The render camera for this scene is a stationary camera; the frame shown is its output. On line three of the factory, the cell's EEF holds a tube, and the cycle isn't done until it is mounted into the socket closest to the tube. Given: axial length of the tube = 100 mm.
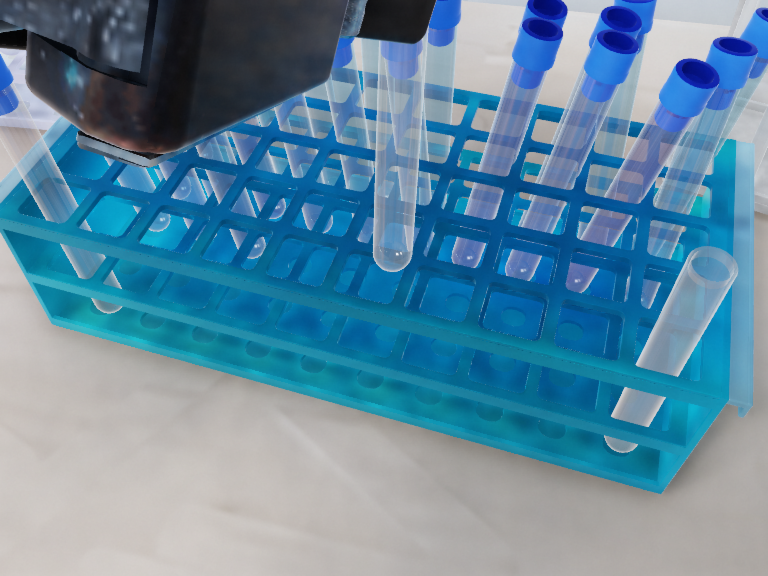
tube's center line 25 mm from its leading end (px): (395, 198)

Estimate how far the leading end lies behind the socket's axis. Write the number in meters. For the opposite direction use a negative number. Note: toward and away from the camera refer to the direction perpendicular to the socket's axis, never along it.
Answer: -0.0019
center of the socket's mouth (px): (370, 275)

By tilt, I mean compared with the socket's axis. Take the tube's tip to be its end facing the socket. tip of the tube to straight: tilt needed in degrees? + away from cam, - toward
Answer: +11°

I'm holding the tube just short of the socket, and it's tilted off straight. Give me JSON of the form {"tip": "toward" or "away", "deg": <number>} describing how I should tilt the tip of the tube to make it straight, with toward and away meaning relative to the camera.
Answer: {"tip": "away", "deg": 11}

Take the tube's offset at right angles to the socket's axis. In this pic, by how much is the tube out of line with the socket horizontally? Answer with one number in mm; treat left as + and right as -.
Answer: -6.7 mm

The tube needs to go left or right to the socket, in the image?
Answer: Left
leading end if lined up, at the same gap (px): (369, 263)

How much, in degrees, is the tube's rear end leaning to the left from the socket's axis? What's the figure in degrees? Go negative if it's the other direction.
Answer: -3

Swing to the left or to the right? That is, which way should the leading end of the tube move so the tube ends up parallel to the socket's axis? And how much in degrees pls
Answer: 3 deg right
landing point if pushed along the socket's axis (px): (391, 279)
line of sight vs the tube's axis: 51 deg
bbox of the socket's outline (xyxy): [331, 247, 407, 305]
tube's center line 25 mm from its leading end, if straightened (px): (391, 209)
